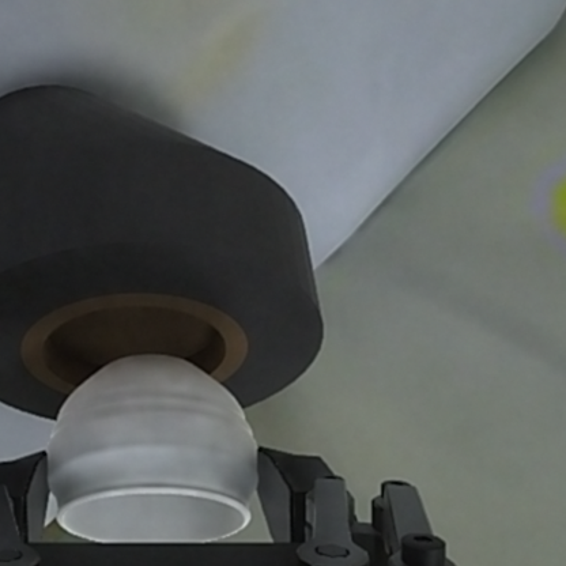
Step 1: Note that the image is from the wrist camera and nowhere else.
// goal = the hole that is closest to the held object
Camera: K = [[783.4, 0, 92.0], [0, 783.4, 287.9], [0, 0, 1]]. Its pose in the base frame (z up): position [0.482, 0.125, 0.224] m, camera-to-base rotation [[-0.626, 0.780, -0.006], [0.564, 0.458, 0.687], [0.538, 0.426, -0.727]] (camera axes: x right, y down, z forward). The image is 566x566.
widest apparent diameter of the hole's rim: 184 px
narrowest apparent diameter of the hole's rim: 89 px
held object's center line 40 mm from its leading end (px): [152, 504]
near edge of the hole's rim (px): [131, 305]
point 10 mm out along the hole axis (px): [134, 384]
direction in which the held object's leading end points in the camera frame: [0.02, -0.84, 0.54]
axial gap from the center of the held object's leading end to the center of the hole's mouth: 0.0040 m
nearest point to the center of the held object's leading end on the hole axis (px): [133, 366]
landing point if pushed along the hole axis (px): [148, 365]
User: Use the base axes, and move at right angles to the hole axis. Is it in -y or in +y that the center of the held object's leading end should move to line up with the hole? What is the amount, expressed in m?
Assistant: -y, 0.0083 m
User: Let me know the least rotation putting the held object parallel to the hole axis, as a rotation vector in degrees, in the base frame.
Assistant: [0, -1, 0]
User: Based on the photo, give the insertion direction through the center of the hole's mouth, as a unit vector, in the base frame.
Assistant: [-0.65, 0.00, -0.76]
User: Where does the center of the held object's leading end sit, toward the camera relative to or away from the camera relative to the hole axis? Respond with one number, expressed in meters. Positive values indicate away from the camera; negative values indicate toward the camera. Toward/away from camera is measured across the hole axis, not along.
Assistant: 0.0070
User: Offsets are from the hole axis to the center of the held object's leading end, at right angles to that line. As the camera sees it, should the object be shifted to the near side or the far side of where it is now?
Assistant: the near side
